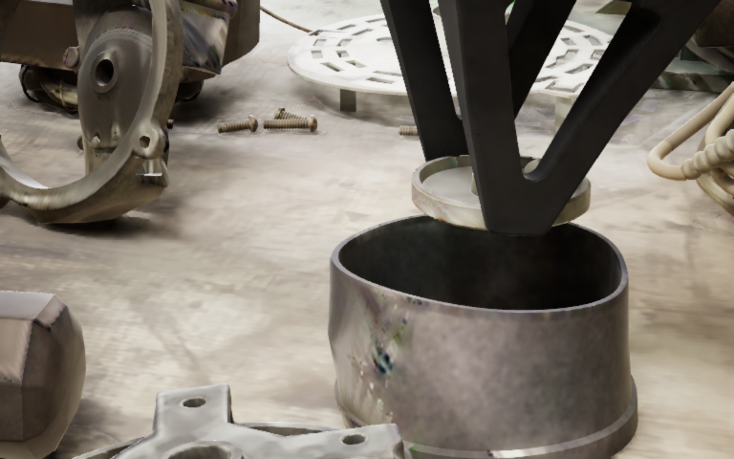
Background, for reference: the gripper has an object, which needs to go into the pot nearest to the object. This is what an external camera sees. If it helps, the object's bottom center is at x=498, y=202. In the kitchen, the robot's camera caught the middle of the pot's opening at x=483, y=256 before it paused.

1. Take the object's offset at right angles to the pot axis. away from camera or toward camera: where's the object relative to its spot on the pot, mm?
away from camera, 1.4 mm

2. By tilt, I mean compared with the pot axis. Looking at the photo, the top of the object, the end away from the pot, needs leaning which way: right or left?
right

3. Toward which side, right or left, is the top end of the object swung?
left

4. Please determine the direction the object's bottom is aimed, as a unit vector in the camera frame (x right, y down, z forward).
[-0.01, 0.94, 0.33]

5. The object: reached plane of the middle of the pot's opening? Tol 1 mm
No

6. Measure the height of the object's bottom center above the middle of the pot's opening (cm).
1.39 cm

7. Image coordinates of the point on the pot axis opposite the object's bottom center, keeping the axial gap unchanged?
x=487, y=203

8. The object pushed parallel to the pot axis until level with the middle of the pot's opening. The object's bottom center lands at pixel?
x=494, y=255
